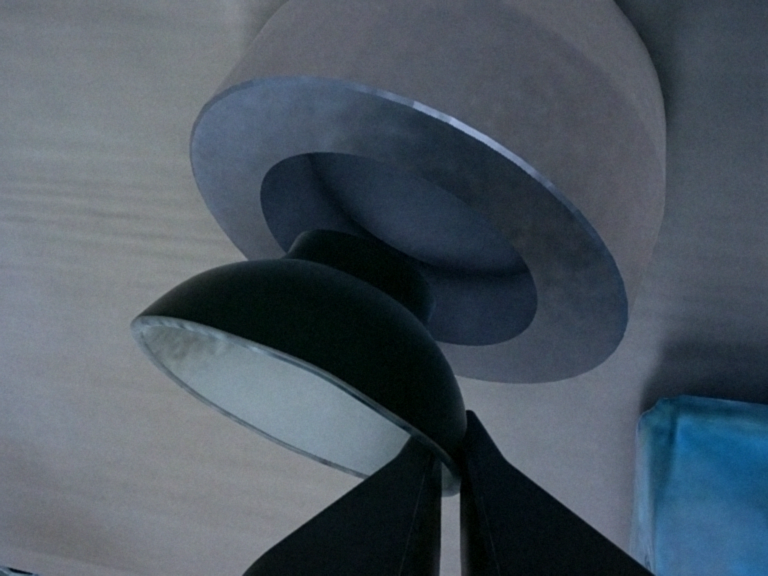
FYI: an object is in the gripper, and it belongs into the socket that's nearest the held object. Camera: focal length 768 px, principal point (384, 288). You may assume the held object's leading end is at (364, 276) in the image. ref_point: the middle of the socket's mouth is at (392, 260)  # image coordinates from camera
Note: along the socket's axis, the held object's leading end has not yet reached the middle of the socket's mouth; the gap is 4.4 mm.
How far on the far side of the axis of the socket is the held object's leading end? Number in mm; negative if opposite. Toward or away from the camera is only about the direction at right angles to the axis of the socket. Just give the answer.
5
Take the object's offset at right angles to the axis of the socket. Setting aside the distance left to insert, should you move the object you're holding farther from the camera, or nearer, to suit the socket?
Nearer
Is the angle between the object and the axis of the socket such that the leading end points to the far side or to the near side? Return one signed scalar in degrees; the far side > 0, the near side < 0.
-3
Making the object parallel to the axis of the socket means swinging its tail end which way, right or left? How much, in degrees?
2° left
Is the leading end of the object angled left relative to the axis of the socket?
Yes
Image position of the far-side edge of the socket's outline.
(362, 313)
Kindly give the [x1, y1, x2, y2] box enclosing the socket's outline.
[260, 152, 536, 345]
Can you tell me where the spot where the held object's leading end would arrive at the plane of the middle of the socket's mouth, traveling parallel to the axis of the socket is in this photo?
(372, 260)
